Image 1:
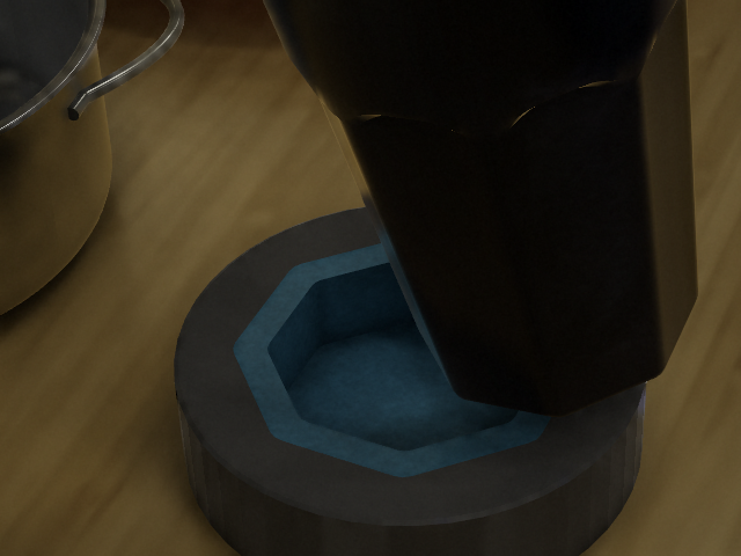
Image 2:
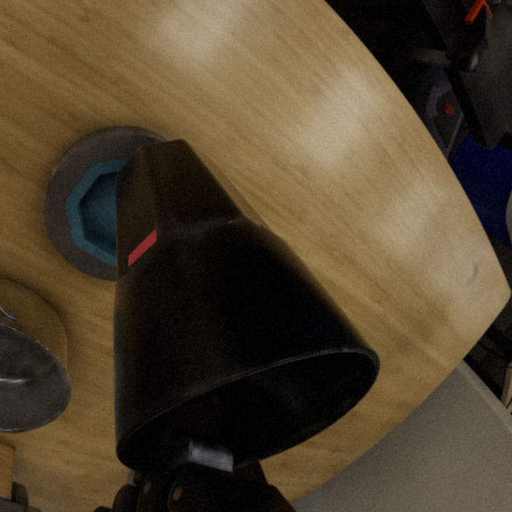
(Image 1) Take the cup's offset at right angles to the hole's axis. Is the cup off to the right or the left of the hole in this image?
The right
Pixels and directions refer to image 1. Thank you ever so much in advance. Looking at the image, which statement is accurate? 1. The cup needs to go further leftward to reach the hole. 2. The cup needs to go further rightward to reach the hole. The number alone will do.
1
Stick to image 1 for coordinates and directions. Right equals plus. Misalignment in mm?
29 mm
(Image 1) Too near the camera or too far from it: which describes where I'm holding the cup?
Too near the camera.
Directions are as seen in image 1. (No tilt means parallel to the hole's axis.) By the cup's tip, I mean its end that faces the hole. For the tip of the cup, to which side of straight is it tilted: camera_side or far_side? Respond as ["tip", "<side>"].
["tip", "far_side"]
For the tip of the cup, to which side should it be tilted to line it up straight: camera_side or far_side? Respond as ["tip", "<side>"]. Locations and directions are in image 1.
["tip", "camera_side"]
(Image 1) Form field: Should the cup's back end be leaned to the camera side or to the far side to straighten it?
The back end should be leaned 4° to the far side.
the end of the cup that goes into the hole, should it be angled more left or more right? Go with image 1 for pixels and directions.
left
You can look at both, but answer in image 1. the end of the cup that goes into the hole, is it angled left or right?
right
